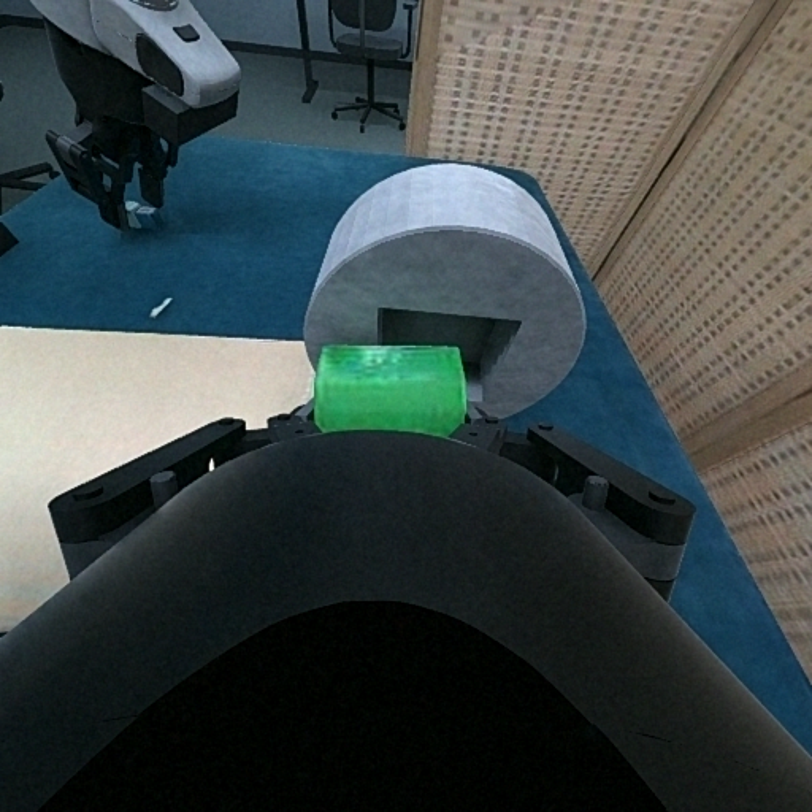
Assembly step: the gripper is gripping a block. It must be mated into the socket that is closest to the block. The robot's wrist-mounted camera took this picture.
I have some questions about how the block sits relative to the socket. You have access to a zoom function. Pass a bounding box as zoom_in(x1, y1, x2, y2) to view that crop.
zoom_in(260, 160, 670, 570)
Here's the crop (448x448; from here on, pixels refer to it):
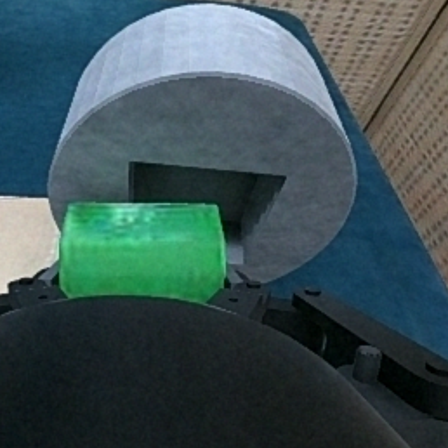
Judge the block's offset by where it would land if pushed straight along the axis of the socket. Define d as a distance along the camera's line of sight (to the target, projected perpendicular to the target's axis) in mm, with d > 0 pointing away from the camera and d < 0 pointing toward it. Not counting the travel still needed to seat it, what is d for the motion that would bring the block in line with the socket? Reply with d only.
-13.6
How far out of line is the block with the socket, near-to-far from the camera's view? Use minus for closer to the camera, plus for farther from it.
+13.6 mm
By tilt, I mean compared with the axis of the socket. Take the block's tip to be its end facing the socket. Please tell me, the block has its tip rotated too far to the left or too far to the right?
Too far to the left.
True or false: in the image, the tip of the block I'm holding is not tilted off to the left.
False
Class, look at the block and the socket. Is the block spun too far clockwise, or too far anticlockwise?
anticlockwise
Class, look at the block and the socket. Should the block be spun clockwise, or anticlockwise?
clockwise
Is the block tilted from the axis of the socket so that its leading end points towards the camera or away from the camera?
Away
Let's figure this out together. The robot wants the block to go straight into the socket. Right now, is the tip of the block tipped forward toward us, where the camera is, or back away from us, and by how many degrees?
Back away from us, 9 degrees.
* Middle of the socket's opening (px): (196, 221)
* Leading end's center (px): (143, 254)
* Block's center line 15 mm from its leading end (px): (143, 277)
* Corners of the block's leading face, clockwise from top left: (68, 201), (217, 203), (201, 295), (85, 295)
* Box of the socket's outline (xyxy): [127, 160, 287, 264]
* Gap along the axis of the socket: 10.4 mm
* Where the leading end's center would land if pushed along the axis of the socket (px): (145, 238)
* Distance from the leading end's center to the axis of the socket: 27.7 mm
